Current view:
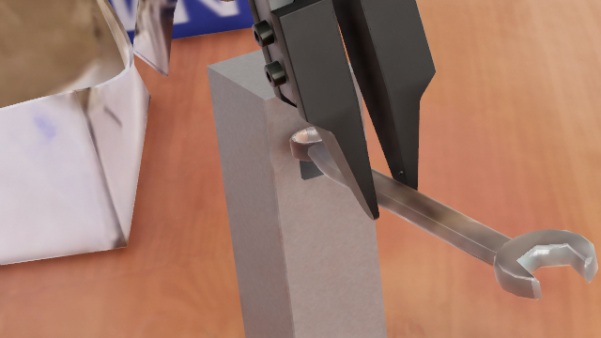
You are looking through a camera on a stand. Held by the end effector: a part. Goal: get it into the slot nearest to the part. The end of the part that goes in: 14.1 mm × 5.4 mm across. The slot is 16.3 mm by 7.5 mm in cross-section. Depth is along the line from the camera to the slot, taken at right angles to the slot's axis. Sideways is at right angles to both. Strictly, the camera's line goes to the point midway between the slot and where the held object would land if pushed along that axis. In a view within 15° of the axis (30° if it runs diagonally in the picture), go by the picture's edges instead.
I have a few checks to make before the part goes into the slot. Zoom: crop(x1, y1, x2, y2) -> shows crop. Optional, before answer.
crop(220, 60, 390, 230)
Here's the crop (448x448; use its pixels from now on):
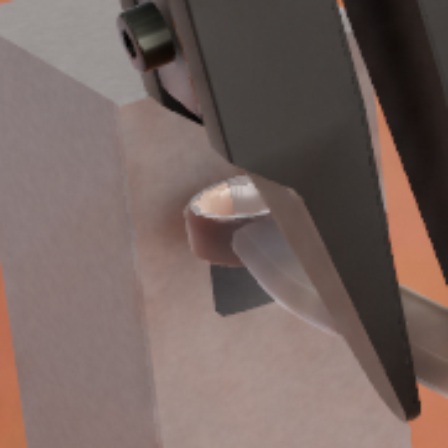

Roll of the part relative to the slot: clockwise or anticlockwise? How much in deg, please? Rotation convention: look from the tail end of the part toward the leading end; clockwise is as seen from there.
Anticlockwise, 1°

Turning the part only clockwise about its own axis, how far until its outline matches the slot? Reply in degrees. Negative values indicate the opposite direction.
1

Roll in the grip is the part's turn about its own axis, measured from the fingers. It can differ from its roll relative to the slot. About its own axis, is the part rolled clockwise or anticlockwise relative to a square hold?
Clockwise

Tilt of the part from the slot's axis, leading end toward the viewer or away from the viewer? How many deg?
Away, 10°

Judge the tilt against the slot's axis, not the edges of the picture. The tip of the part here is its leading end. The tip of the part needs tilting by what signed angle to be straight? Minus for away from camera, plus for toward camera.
+10°

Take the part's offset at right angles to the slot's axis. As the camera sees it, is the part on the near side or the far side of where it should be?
the near side

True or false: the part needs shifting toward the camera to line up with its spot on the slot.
False
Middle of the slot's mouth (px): (281, 264)
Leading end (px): (230, 201)
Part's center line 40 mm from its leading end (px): (393, 290)
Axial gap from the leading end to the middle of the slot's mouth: 2.1 mm
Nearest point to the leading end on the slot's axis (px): (292, 270)
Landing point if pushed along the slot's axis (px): (220, 195)
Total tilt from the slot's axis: 10°
